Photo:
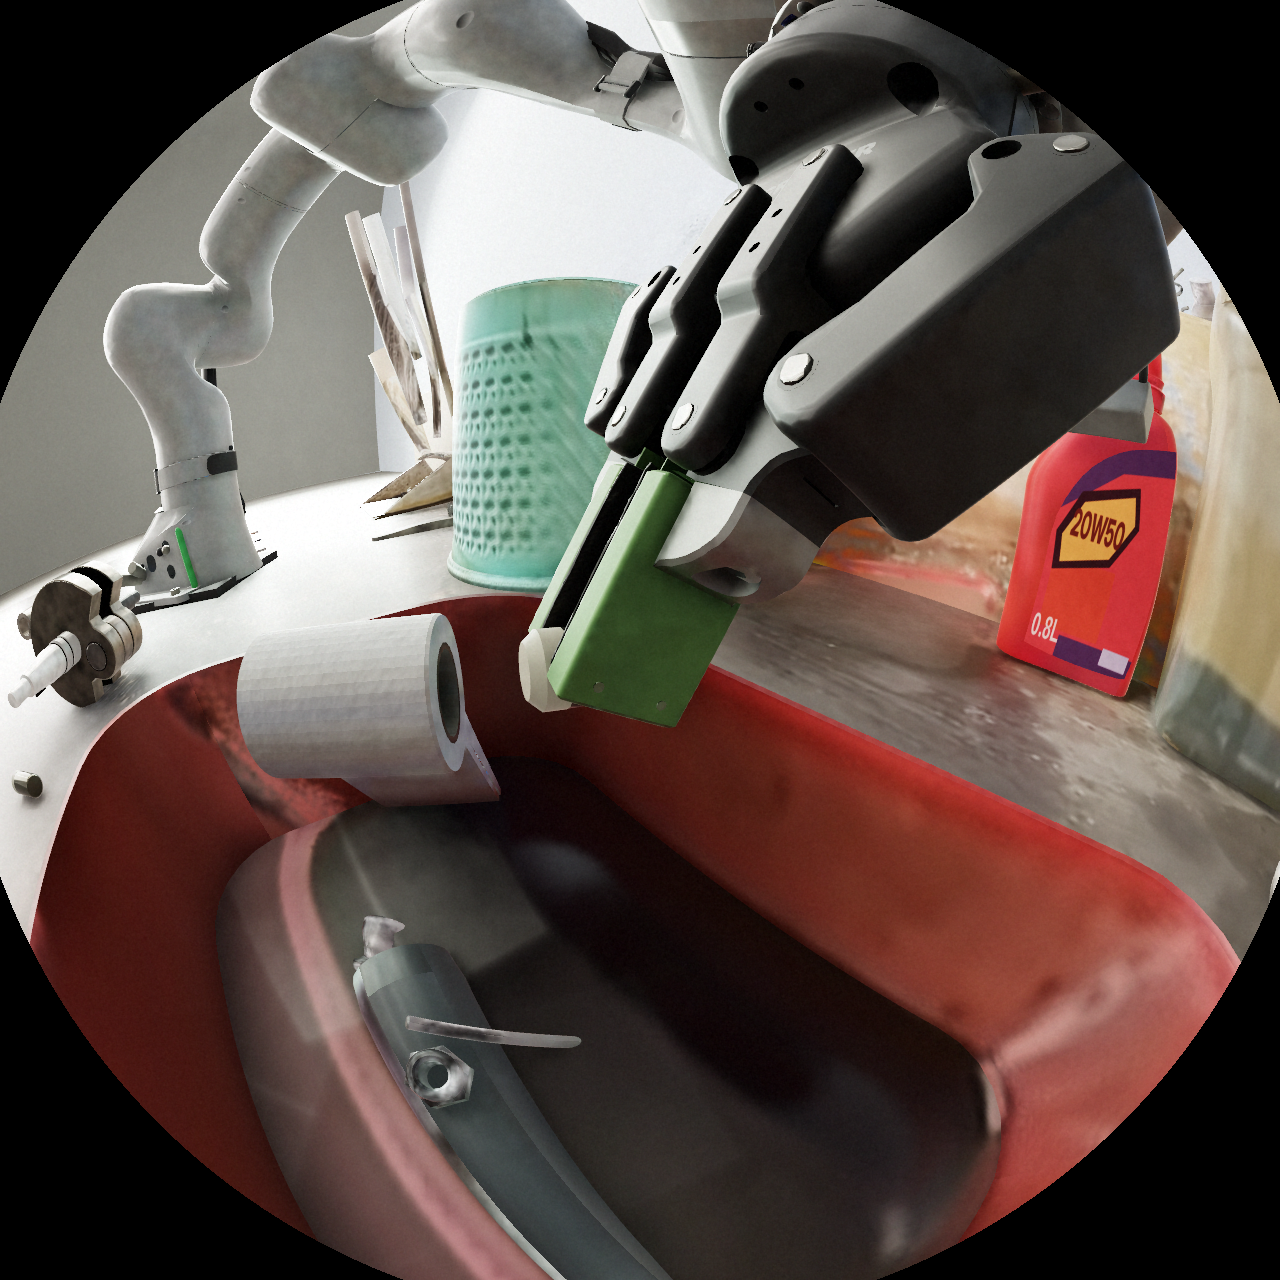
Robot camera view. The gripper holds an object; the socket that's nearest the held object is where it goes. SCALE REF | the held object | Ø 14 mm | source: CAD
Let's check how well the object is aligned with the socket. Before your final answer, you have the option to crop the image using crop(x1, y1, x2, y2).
crop(380, 540, 580, 740)
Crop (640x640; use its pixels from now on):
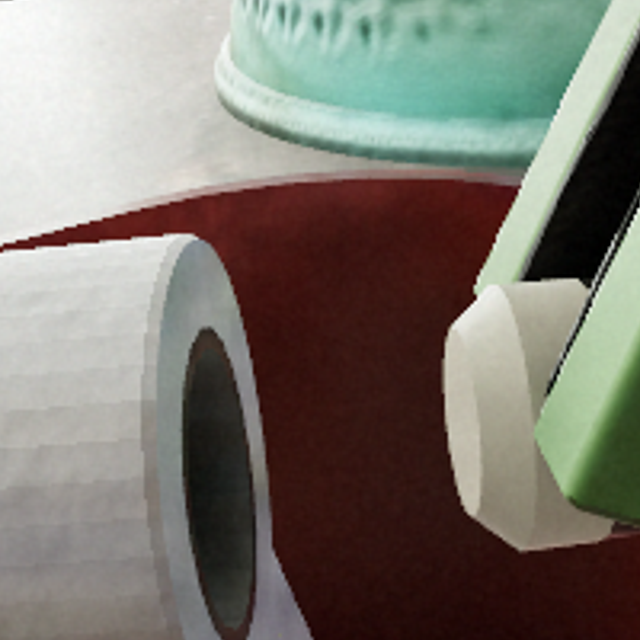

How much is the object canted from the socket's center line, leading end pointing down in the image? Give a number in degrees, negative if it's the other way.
1

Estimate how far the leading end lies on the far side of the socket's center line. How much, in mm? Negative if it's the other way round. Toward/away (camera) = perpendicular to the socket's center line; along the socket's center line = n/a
0.5

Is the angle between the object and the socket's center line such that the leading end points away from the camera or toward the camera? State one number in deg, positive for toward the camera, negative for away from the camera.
13

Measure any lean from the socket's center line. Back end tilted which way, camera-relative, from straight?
Away from the camera.

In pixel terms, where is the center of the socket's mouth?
(222, 488)

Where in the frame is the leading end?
(461, 422)

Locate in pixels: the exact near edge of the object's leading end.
(483, 417)

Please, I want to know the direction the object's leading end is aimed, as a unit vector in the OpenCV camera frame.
[-0.91, 0.08, -0.41]

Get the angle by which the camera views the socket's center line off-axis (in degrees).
77°

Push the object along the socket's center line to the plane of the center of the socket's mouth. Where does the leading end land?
(220, 442)

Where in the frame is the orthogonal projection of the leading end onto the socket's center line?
(465, 468)
